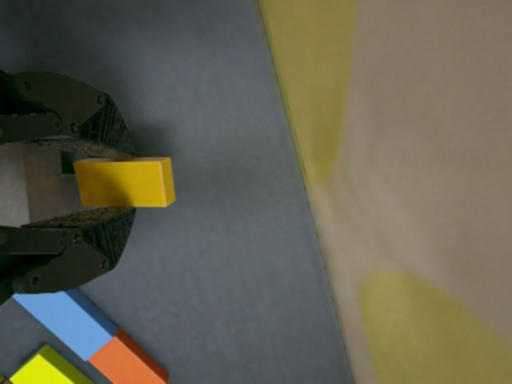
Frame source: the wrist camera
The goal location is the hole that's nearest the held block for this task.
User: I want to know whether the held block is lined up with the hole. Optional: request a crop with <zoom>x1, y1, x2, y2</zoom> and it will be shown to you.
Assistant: <zoom>0, 40, 240, 280</zoom>
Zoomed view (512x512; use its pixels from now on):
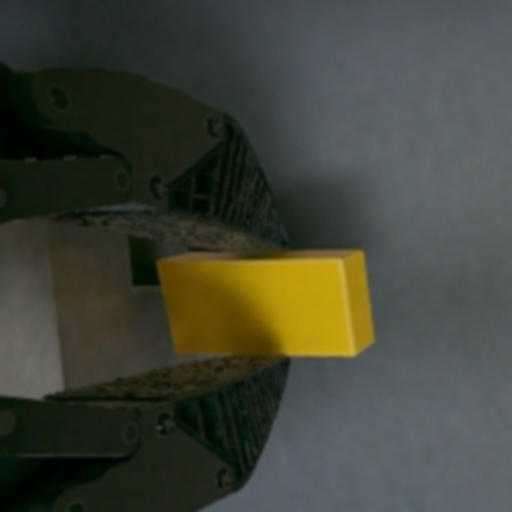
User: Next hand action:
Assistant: Swing the held block's tail end 7° further from the camera, pivoting on its leading end. Twist it 11° clockwise, as seen from its tail end. Shift the held block 21.5 mm toward the top of the picture and 4.6 mm further from the camera. Then slide it straight in.
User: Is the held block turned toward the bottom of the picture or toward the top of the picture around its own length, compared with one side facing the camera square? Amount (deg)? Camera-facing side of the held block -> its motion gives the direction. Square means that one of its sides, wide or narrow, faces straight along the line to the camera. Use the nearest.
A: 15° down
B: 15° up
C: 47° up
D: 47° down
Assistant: A
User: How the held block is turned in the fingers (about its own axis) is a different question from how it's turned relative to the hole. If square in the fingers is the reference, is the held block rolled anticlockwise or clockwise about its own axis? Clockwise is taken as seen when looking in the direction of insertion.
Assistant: Anticlockwise
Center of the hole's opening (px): (149,232)
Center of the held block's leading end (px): (181,302)
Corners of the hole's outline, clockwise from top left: (121,172), (164,180), (173,285), (132,288)
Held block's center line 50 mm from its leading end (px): (335,302)
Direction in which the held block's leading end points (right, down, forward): [-0.99, -0.01, 0.17]
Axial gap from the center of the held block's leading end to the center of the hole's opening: 11.2 mm
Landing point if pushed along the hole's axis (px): (146,303)
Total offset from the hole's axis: 22.0 mm
